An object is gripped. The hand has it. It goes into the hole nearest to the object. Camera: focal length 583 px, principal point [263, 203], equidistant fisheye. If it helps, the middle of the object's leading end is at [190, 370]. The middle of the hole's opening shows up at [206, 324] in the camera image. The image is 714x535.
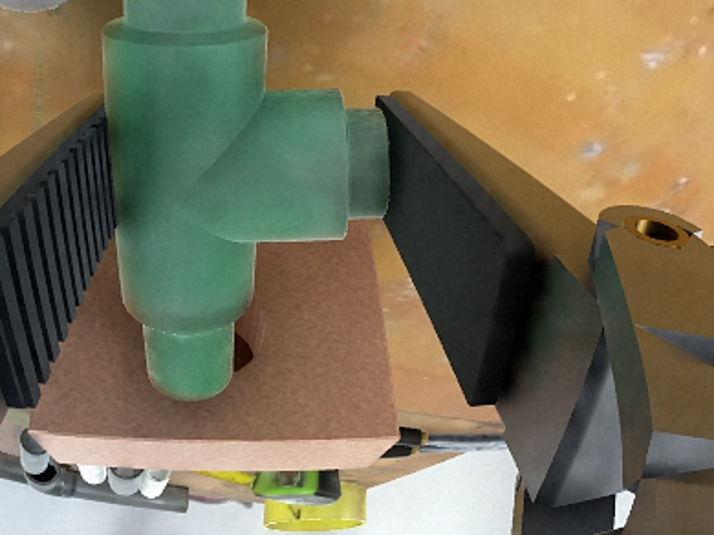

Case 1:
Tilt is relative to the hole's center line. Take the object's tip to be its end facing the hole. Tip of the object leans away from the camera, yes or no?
No
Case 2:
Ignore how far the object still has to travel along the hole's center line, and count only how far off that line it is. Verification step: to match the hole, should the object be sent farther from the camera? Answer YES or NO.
YES
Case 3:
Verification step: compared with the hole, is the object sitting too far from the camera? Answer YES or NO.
NO
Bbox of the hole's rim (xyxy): [148, 274, 265, 378]
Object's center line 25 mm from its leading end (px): [186, 287]
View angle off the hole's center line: 26.1°
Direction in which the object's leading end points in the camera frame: [-0.04, 0.86, 0.50]
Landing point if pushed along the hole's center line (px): [190, 379]
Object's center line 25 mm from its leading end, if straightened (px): [188, 324]
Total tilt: 21.7°
